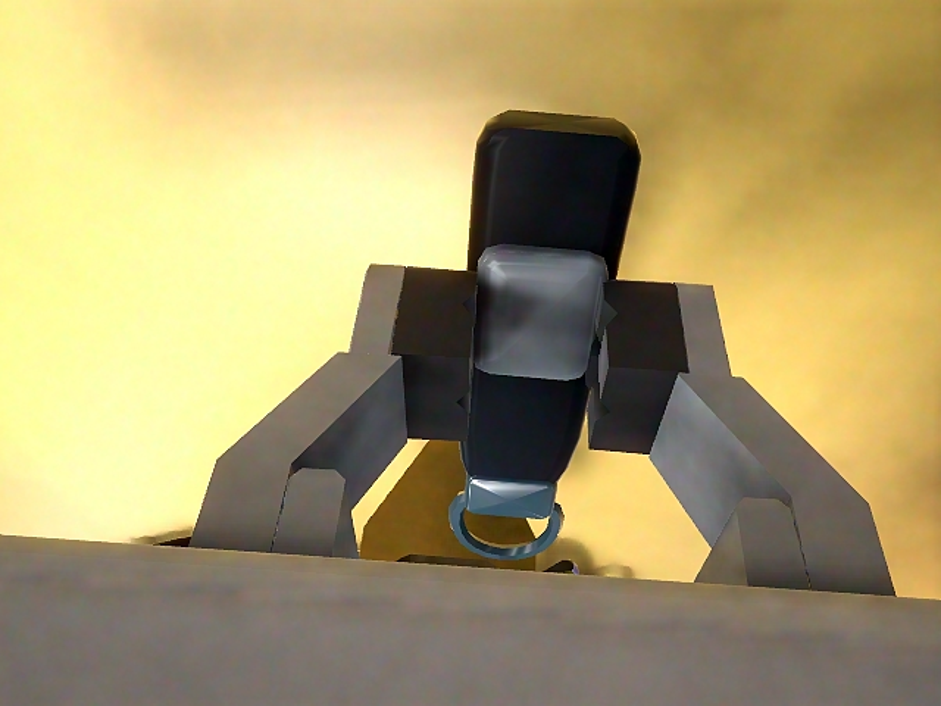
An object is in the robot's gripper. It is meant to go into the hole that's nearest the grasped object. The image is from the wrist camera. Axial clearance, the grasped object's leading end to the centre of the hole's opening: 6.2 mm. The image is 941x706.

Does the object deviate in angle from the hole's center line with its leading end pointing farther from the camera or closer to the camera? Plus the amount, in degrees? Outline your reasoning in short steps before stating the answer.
If it were straight, the object would be seen about 33° from end-on
It's seen about 34° from end-on
Its rear end leans 34 - 33 = 1° farther from the camera, so its leading end points closer to the camera
Answer: 1° closer

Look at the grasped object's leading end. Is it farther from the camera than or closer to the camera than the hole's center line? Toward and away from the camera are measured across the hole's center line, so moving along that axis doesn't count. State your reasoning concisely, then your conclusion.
Leading end at (500, 556), hole at (446, 575)
Gap along the axis ≈ 6.2 mm
Pushed straight in, it lands at (498, 574)
Its miss has a component of 6.0 px farther from the camera
Scale that way ≈ 4.48 px/mm
Offset = 6.0 / 4.48 = 1.3 mm
Answer: farther

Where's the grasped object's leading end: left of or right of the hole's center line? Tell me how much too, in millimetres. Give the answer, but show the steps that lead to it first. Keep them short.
Leading end at (500, 556), hole at (446, 575)
Gap along the axis ≈ 6.2 mm
Pushed straight in, it lands at (498, 574)
Its miss has a component of 51.7 px right
Scale that way ≈ 5.07 px/mm
Offset = 51.7 / 5.07 = 10.2 mm
Answer: 10.2 mm right

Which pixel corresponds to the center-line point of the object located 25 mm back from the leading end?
(512, 473)

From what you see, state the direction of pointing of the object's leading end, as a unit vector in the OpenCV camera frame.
[-0.05, 0.74, 0.67]

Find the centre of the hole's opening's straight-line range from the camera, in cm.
16.3 cm

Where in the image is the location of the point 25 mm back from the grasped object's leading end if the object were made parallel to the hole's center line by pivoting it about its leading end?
(511, 474)

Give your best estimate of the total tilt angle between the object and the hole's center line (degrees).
1
